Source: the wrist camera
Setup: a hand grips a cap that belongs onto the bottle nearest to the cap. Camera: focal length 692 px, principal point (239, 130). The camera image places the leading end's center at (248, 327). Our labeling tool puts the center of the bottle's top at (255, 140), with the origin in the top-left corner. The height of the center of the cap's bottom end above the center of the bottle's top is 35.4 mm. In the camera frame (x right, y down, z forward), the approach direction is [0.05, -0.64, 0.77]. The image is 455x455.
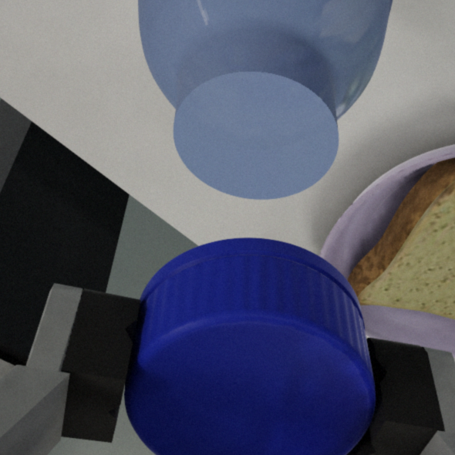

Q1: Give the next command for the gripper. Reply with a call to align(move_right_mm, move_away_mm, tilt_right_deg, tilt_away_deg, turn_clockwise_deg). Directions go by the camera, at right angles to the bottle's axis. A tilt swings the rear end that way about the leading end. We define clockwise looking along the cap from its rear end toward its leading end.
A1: align(-0.4, -13.6, -2, 12, 0)

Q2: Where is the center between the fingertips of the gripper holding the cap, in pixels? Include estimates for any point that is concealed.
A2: (247, 333)

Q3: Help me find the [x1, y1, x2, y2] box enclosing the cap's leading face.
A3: [136, 236, 362, 405]

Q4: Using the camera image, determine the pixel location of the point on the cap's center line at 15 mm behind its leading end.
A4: (248, 394)

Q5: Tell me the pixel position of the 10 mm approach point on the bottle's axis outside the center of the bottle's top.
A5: (253, 174)

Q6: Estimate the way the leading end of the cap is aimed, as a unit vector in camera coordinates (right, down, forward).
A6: [0.01, -0.47, 0.88]

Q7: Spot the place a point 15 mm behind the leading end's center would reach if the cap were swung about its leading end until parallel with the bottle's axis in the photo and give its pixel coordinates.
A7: (244, 406)

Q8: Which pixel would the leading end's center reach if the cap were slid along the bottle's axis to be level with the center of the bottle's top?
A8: (254, 188)
